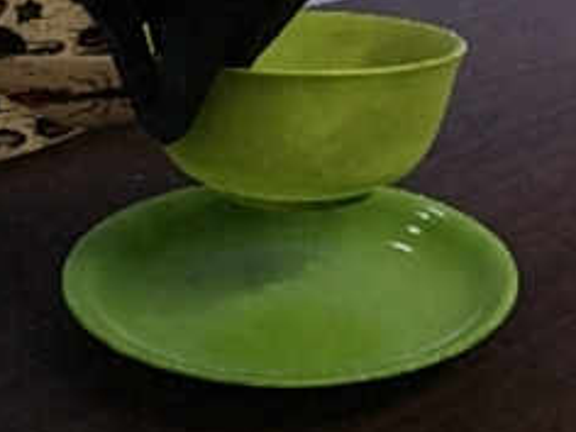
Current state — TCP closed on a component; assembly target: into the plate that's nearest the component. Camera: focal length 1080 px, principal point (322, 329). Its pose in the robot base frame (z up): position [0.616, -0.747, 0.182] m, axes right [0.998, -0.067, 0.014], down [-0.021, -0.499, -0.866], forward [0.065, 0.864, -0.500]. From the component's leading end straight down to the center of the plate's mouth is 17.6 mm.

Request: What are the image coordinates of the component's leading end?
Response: (295, 185)

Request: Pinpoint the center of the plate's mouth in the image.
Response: (291, 261)

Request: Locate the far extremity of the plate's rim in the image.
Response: (291, 181)

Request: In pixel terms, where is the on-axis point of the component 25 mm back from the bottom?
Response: (296, 114)

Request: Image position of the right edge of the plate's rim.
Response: (501, 262)

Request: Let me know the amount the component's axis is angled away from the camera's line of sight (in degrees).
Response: 73°

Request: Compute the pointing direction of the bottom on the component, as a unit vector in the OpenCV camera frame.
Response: [-0.02, 0.91, 0.42]

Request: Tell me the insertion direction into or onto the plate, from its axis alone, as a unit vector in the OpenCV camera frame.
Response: [-0.01, 0.87, 0.50]

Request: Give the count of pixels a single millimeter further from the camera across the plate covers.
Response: 1.3

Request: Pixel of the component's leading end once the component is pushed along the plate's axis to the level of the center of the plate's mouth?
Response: (295, 231)

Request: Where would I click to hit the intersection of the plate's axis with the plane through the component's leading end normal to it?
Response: (291, 213)

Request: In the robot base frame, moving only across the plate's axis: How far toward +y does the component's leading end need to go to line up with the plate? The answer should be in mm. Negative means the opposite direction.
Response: -24.2

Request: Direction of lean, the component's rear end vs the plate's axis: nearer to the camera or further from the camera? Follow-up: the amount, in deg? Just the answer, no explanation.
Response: Further, 5°

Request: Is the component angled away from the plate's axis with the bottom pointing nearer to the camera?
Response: Yes

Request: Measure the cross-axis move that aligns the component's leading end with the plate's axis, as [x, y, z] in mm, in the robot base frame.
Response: [-2.5, -24.2, 0.0]

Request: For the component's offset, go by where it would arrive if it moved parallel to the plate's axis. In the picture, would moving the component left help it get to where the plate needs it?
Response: Yes

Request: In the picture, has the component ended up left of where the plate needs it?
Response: No

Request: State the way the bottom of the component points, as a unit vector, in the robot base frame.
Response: [-0.01, -0.09, -1.00]

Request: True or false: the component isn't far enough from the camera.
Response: False

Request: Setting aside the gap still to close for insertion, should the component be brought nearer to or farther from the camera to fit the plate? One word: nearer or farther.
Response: nearer

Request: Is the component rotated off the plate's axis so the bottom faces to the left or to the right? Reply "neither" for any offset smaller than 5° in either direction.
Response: neither

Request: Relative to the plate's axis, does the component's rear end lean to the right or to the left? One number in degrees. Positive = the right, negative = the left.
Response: 0
